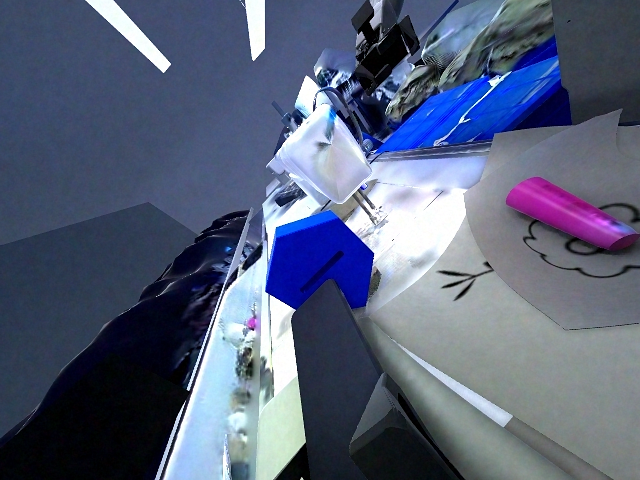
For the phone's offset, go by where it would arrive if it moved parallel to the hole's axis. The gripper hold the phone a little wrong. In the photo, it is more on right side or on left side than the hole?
Left side
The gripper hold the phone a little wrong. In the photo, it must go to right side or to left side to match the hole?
Right side
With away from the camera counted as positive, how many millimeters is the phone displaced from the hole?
16 mm
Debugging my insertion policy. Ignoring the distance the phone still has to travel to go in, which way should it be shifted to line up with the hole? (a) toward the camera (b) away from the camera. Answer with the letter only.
a
